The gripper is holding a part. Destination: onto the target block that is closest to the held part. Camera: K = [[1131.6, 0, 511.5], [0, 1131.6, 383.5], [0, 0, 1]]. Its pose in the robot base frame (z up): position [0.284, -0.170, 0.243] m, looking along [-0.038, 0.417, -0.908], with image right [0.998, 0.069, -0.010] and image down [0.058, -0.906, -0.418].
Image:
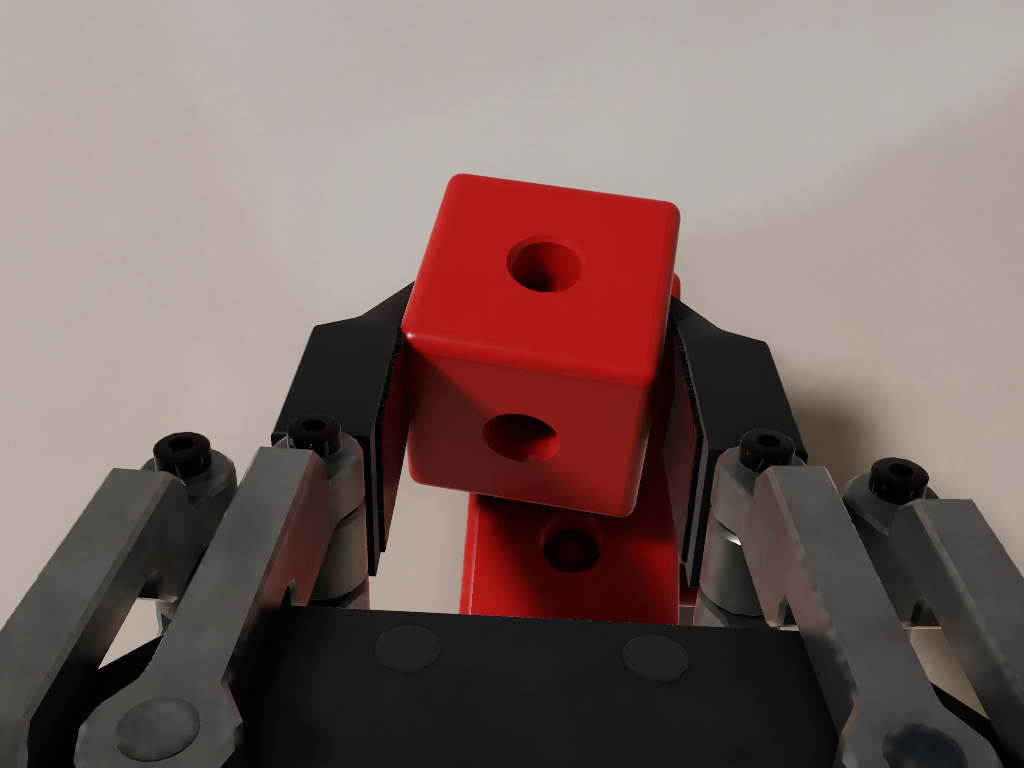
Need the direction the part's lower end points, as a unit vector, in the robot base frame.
[-0.01, -0.25, -0.97]
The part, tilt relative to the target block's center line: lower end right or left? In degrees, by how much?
Left, 1°
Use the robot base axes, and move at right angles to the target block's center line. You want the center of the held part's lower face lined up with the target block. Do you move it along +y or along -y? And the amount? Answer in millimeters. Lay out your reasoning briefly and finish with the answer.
Move right ≈ 7.1 mm, along [1.00, -0.01, 0.00]
Move farther from the camera ≈ -0.4 mm, along [0.01, 1.00, 0.00]
y: 7.1 × -0.01 + -0.4 × 1.0 = -0.5 mm
Final answer: -y, 0.5 mm
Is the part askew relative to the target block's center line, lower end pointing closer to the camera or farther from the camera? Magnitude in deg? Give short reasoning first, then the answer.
Lower end at (537, 416)
30 mm back along its center line: (545, 288)
If it were straight, that would be at (539, 331)
The difference has a component of 47.0 px farther from the camera
At about 6.31 px/mm, that's 47.0 / 6.31 = 7.4 mm
Its back end leans asin(7.4 / 30) = 14° that way, so its lower end points closer to the camera
Final answer: Closer, 14°
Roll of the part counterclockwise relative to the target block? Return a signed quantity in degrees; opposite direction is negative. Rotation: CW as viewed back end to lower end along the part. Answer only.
-7
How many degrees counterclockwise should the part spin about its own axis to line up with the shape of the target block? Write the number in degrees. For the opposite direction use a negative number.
7
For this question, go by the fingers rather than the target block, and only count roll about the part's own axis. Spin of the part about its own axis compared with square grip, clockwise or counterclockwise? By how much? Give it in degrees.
Clockwise, 8°
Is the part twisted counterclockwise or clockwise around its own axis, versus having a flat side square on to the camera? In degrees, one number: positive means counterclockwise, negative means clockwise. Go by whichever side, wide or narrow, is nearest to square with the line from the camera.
-7
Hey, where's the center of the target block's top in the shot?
(578, 440)
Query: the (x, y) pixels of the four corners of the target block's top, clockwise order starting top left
(494, 258), (681, 268), (678, 653), (460, 639)
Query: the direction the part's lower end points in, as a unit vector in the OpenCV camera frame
[-0.02, 0.63, 0.78]
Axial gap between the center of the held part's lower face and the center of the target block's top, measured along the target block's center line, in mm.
7.8 mm
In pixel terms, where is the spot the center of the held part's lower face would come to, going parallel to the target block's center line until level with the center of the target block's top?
(536, 435)
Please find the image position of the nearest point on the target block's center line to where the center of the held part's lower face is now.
(581, 422)
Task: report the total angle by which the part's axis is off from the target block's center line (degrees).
14°
